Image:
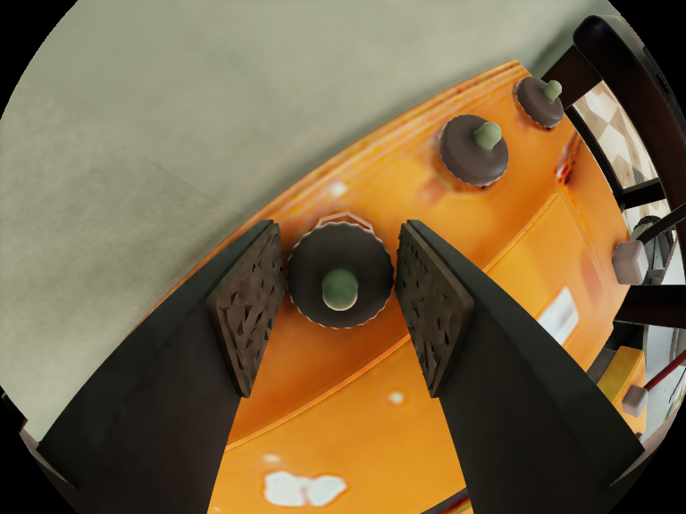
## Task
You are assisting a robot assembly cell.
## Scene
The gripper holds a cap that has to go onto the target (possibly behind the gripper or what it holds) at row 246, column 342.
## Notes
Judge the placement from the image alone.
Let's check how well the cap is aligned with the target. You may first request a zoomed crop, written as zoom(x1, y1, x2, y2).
zoom(200, 160, 460, 420)
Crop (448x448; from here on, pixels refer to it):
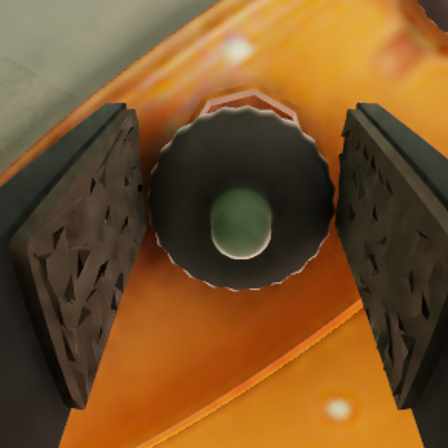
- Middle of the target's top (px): (245, 149)
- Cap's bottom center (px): (241, 194)
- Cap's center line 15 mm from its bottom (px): (241, 217)
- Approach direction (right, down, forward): [0.01, 0.07, 1.00]
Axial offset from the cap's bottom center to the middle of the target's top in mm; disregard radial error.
Hard to tell when looking along the axis: roughly 0 to 9 mm. A side view would settle it.
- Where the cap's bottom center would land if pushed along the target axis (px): (241, 194)
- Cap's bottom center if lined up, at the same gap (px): (244, 145)
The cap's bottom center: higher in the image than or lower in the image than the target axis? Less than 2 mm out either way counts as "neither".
Lower
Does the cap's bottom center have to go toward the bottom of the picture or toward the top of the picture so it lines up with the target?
Up
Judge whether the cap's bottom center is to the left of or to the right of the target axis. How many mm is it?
0.7 mm left
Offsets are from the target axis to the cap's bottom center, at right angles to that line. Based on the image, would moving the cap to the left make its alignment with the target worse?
Yes
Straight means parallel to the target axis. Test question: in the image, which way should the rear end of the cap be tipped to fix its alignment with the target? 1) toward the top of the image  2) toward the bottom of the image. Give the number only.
1
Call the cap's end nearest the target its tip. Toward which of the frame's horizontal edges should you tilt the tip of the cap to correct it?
Toward the bottom edge
